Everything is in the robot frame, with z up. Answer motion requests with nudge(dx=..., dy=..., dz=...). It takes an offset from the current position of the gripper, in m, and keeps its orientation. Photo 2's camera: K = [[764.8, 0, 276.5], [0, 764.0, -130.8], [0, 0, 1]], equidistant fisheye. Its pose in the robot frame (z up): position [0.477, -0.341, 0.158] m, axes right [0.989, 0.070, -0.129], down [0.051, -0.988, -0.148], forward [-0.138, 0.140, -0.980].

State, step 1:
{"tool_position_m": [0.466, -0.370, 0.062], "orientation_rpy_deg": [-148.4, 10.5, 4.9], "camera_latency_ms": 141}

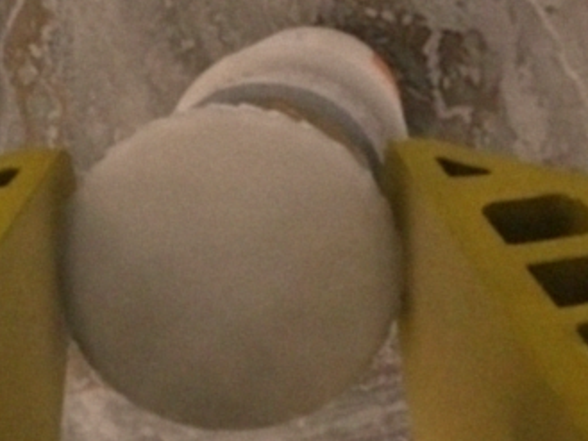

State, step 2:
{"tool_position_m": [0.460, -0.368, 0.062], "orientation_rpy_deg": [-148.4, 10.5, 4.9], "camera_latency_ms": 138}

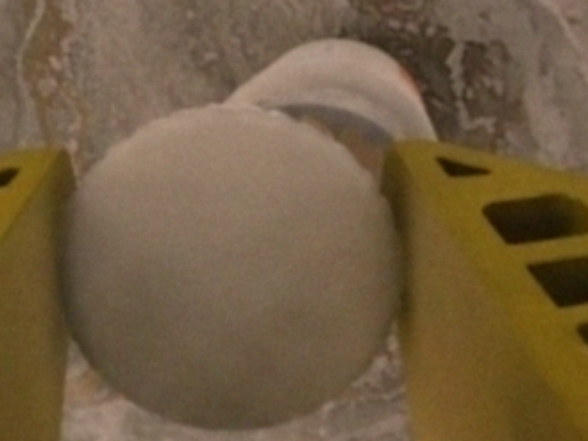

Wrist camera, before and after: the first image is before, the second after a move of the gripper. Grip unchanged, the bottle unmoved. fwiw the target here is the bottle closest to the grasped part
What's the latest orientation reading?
[-148.4, 10.5, 4.9]

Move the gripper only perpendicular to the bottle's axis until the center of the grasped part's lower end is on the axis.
nudge(dx=0.009, dy=0.002, dz=0.000)

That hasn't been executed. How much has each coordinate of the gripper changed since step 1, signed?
[-0.006, 0.002, 0.000]
